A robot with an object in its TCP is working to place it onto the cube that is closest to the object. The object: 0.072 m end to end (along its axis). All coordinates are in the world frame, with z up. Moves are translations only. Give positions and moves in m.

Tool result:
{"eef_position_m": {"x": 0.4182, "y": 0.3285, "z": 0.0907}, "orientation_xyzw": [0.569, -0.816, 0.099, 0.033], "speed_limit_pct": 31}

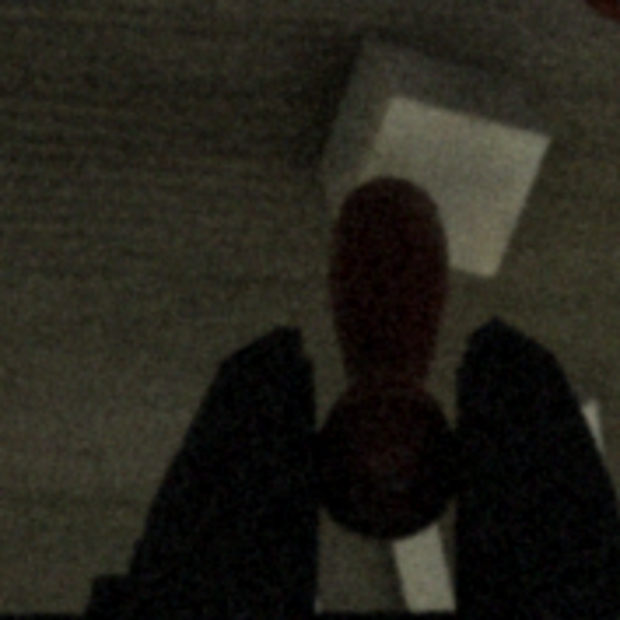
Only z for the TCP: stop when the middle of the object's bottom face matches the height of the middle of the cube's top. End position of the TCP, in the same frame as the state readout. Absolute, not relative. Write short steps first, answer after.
Now at {"x": 0.4182, "y": 0.3285, "z": 0.0907}
Move by {"x": 0.0000, "y": 0.0000, "z": -0.0094}
x: 0.4182 + 0.0000 = 0.4182
y: 0.3285 + 0.0000 = 0.3285
z: 0.0907 - 0.0094 = 0.0813
Answer: {"x": 0.4182, "y": 0.3285, "z": 0.0813}
